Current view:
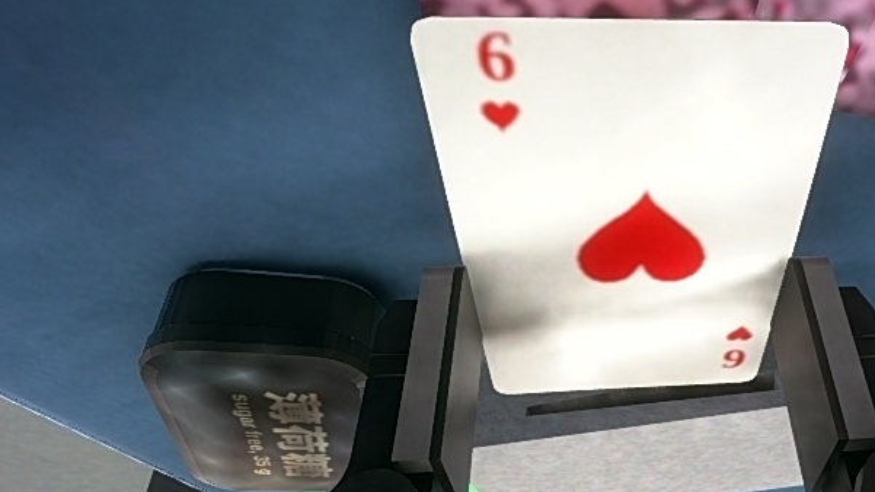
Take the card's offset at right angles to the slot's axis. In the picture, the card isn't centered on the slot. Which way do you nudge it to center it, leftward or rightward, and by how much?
Rightward, 5 mm

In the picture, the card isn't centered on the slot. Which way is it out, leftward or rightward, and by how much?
Leftward, 5 mm

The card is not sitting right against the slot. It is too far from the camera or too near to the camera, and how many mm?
Too near to the camera, by 6 mm.

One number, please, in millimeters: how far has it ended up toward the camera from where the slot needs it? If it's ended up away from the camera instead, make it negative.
+6 mm

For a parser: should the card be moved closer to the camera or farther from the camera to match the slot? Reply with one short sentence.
It should be moved farther from the camera.

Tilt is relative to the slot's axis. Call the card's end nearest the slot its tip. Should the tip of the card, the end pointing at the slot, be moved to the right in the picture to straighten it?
Yes

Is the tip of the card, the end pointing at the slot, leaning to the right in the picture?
No

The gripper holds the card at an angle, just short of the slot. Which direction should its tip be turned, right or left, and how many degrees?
Right, 9 degrees
